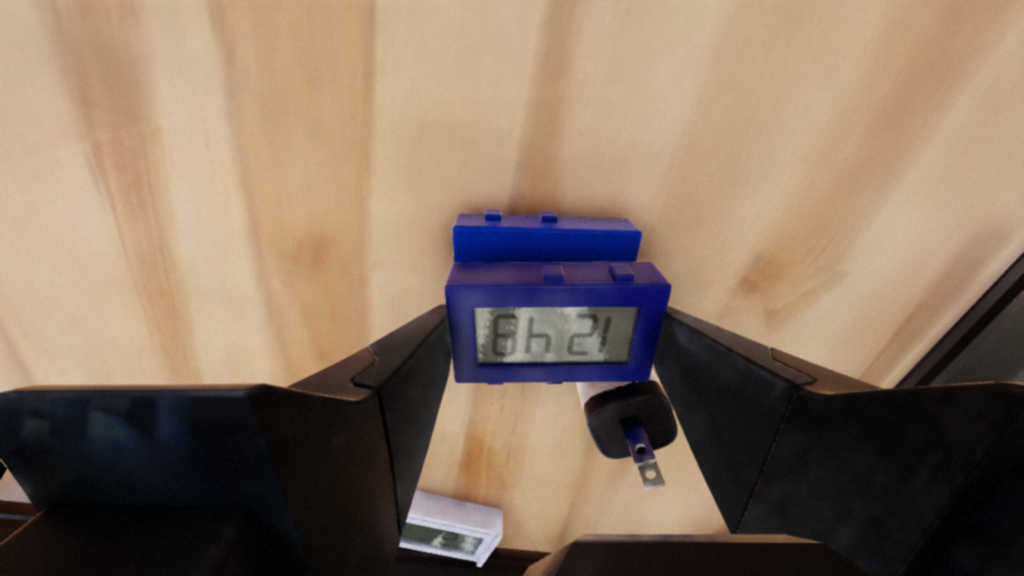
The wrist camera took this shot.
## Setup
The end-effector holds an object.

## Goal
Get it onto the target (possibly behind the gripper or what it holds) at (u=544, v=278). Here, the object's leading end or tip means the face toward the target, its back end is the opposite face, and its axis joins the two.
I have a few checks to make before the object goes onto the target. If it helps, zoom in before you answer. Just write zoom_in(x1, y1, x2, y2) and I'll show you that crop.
zoom_in(350, 70, 740, 460)
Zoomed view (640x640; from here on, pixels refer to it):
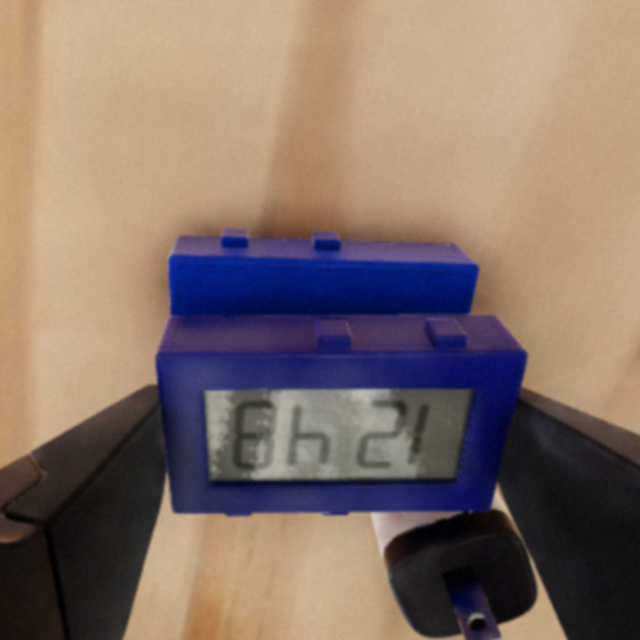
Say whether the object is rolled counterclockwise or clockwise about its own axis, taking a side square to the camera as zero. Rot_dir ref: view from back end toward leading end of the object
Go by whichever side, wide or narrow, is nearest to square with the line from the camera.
Clockwise
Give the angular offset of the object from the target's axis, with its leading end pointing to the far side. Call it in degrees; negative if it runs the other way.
-0.6
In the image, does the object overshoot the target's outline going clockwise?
No.
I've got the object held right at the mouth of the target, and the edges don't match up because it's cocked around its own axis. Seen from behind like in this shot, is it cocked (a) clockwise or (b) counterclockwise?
b
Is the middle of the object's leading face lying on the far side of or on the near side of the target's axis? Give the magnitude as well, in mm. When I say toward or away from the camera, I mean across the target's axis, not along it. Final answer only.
6.7 mm to the far side
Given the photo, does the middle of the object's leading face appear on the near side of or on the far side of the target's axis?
Far side
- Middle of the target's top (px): [318, 342]
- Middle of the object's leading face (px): [327, 393]
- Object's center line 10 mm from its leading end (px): [333, 423]
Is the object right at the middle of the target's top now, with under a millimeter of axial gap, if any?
No
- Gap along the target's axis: 8.5 mm
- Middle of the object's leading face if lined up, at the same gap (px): [323, 362]
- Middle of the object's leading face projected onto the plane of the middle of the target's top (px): [323, 371]
